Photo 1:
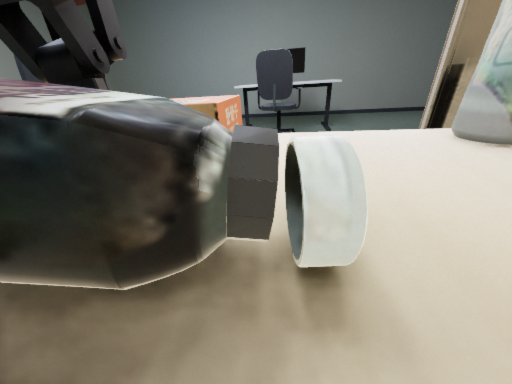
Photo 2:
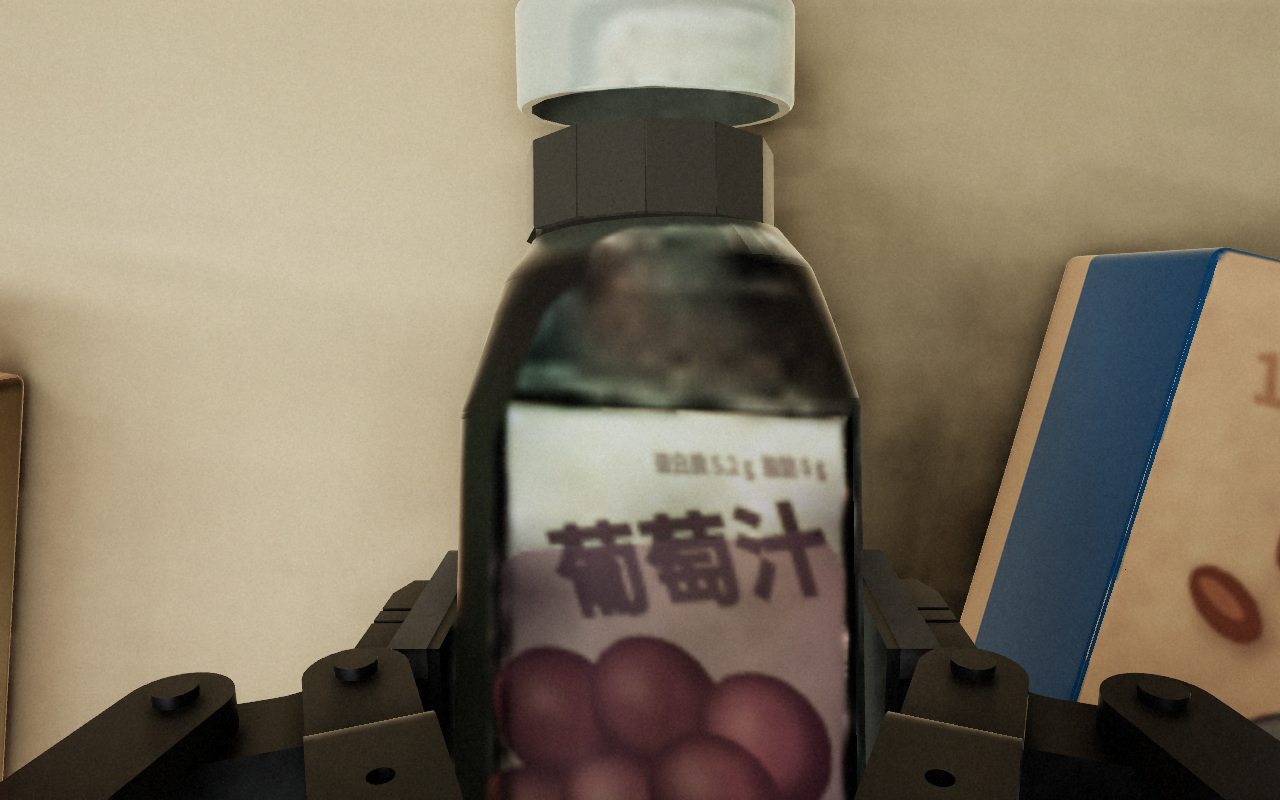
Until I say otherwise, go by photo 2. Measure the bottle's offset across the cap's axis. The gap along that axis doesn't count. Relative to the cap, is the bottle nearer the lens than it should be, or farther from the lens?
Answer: Nearer
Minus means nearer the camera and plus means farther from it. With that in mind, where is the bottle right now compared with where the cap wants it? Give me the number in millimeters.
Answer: -6 mm
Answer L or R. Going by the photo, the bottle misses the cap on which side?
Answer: L
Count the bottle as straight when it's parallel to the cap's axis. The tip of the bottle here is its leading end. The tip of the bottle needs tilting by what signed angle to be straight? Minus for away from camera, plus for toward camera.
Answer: +9°
